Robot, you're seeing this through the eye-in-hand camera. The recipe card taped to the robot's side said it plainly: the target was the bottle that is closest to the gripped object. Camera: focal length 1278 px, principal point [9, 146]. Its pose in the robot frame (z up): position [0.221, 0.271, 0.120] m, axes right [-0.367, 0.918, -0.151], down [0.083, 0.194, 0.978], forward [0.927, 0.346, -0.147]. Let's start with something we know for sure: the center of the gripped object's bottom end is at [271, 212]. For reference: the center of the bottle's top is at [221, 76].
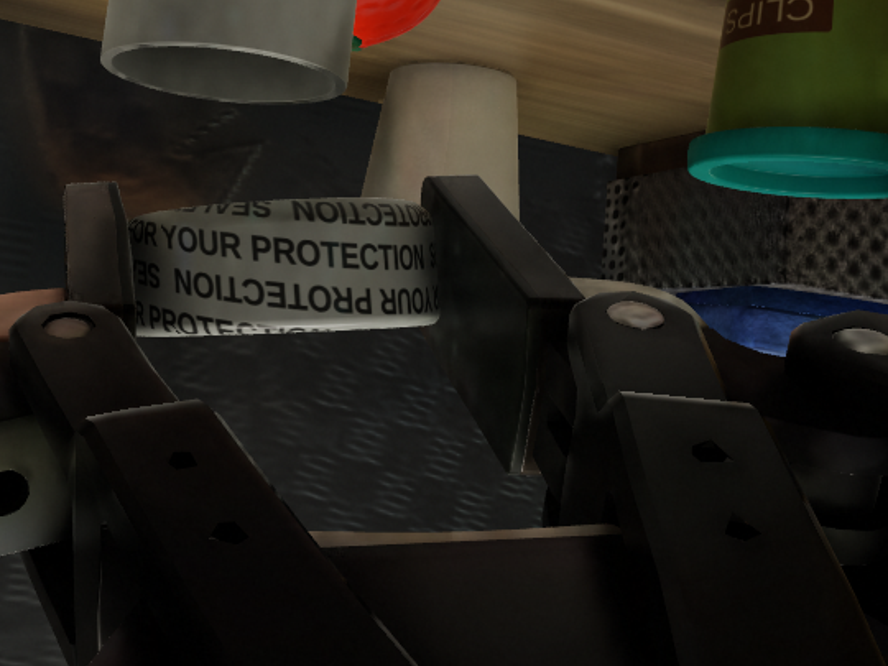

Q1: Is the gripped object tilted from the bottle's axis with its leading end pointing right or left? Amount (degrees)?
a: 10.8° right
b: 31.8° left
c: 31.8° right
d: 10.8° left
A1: d

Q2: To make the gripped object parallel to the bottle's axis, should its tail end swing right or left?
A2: Left

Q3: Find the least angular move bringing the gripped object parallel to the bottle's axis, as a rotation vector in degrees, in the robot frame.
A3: [10, 4, 0]

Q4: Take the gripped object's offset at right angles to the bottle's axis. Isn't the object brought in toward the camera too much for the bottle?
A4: No

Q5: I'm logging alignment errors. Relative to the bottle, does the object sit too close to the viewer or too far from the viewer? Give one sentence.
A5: It sits too far from the viewer.

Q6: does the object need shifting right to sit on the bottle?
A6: no

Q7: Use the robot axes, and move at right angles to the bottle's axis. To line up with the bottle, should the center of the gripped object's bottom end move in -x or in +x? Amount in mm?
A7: +x, 2 mm

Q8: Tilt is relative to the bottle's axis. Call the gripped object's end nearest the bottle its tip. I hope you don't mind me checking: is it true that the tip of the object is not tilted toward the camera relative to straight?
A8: No

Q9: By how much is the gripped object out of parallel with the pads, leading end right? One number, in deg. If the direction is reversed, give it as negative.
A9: -0.9

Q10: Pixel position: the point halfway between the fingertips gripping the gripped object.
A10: [264, 245]

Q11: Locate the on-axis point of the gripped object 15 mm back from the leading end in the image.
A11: [279, 328]

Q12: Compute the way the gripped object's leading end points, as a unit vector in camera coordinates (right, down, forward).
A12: [-0.04, -0.99, 0.14]

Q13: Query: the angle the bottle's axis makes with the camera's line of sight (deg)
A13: 77.2°

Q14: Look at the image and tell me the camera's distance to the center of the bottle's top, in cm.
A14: 17.0 cm

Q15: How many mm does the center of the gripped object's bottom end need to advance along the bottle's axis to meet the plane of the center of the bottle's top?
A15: 16 mm

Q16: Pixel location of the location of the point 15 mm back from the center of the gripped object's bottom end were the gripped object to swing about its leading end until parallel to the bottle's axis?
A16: [256, 327]

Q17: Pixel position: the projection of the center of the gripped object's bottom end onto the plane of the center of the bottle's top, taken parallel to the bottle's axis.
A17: [286, 89]

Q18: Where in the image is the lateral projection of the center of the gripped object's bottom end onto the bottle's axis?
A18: [205, 200]
